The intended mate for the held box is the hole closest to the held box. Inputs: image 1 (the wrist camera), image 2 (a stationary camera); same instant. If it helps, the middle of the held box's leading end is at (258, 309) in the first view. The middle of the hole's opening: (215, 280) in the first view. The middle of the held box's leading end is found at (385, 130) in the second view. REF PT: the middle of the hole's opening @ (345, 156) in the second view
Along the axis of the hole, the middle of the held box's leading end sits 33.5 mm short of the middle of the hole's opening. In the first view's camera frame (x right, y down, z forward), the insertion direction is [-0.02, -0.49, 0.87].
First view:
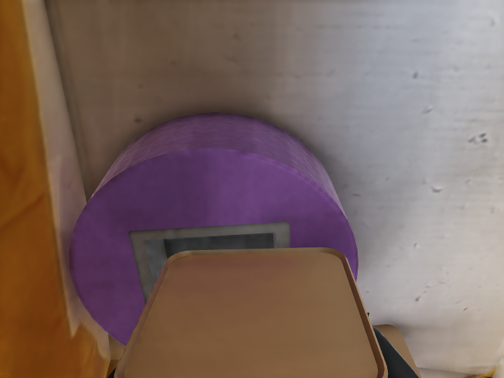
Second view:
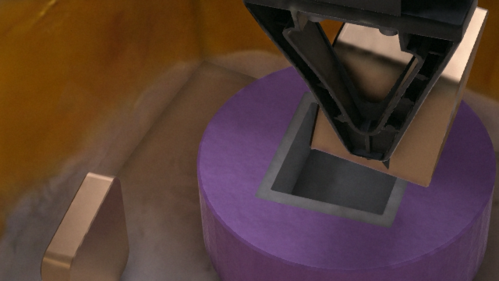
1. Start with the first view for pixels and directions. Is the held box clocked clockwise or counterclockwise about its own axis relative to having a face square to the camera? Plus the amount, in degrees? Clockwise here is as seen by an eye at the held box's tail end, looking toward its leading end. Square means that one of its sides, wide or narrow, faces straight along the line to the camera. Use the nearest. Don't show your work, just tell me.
3.7 deg counterclockwise
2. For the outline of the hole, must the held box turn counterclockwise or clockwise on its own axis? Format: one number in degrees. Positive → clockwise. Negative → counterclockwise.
-0.5
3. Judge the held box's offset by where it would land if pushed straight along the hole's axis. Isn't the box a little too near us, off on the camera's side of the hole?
Yes
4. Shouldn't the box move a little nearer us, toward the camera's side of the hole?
No
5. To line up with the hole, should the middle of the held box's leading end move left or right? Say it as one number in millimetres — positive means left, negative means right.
14.0
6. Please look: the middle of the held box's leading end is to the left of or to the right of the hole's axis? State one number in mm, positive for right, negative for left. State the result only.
14.0
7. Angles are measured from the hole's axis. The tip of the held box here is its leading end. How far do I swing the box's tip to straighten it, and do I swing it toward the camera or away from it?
8.3°, toward the camera
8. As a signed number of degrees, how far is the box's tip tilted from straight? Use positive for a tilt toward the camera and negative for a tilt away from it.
-8.3°
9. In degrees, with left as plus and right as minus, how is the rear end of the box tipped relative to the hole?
+3.6°
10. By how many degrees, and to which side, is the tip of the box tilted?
3.6° to the right
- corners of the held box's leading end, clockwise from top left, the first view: (176, 248), (335, 244), (331, 364), (191, 366)
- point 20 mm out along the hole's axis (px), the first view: (212, 321)
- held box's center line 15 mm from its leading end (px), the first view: (257, 348)
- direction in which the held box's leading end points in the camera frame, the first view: [0.03, -0.35, 0.94]
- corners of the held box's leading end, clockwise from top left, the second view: (346, 73), (457, 110), (426, 192), (308, 151)
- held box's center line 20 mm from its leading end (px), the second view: (396, 86)
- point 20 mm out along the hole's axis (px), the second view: (345, 116)
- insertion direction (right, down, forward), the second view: [0.04, 0.71, 0.71]
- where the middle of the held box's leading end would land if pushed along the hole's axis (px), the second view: (382, 198)
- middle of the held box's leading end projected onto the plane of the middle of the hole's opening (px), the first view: (254, 238)
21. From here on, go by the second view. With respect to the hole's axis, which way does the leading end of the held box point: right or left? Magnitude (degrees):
9.1 deg left
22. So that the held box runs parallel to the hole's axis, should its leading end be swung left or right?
right
